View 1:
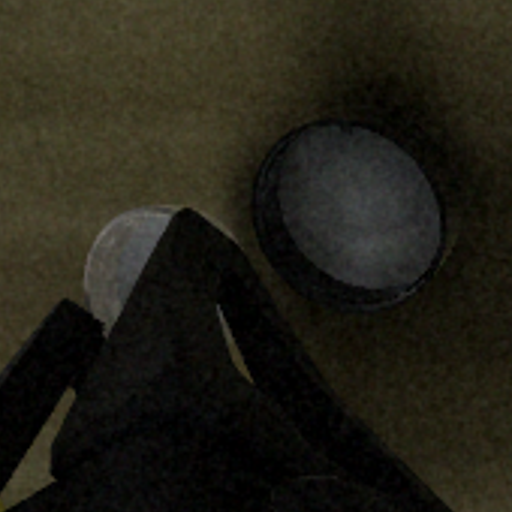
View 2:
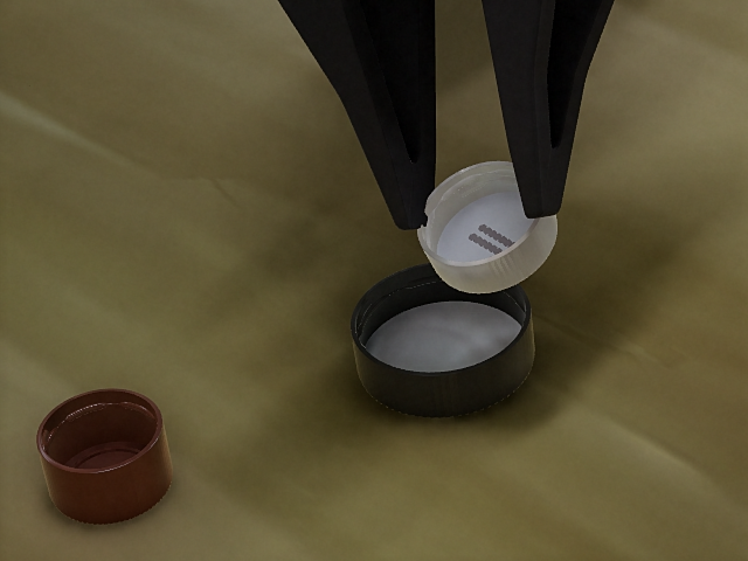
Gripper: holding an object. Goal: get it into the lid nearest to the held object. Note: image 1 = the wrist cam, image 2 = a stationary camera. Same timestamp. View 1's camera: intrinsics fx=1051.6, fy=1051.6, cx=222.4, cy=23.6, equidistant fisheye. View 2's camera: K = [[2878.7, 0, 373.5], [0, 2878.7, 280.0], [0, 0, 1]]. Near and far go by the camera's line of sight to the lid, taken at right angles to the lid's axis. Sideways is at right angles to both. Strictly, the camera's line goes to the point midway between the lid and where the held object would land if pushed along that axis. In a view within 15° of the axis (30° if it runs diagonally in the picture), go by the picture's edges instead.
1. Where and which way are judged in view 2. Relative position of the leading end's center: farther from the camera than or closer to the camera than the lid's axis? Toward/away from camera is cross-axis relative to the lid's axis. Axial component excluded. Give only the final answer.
closer

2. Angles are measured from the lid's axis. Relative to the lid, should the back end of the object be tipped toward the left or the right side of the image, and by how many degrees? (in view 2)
Toward the right side, 15 degrees

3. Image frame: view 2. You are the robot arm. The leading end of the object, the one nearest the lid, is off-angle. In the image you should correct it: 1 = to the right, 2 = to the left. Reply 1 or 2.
2

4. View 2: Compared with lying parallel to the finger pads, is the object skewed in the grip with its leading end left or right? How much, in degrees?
0°

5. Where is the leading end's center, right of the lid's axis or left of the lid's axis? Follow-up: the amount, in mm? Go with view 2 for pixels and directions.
14.9 mm right

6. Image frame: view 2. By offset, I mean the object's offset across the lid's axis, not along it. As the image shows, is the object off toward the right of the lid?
Yes

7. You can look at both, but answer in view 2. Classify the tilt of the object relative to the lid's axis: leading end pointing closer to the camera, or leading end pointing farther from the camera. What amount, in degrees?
10° farther

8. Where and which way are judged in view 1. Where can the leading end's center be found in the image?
(181, 284)

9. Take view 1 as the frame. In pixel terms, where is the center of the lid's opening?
(345, 220)

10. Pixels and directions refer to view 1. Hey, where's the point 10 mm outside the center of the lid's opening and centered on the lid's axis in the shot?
(327, 236)

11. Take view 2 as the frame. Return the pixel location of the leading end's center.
(495, 242)

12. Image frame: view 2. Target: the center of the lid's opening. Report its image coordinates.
(440, 316)

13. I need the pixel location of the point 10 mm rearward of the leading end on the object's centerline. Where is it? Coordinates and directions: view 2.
(481, 215)

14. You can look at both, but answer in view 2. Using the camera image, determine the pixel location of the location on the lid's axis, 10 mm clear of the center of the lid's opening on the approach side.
(436, 283)

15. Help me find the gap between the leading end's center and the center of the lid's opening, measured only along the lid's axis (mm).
31.8

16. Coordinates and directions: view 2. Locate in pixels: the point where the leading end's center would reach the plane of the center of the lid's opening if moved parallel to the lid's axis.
(508, 349)

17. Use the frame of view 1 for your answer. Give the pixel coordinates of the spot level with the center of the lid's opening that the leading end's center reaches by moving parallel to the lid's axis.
(254, 228)

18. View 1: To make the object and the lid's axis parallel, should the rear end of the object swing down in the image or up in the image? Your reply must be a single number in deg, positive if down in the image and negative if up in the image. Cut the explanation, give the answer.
13
